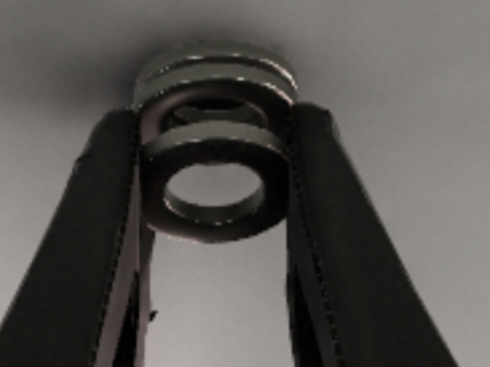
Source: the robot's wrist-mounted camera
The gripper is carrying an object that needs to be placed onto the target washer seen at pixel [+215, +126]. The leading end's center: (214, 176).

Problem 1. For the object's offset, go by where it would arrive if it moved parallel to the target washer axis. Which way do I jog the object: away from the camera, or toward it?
toward

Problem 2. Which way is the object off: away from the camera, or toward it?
away

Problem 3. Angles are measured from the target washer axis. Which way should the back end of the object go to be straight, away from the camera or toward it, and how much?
Away from the camera, 7 degrees.

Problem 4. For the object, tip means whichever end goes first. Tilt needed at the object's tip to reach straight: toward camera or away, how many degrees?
Toward, 7°

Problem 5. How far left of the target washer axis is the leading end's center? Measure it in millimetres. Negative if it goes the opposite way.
0

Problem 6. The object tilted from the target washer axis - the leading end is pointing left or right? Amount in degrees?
0°

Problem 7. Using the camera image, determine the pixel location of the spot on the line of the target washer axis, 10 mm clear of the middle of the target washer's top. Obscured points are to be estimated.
(217, 225)

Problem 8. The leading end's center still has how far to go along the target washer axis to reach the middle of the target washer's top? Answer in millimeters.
4 mm

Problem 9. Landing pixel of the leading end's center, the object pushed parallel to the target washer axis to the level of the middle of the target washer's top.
(213, 134)
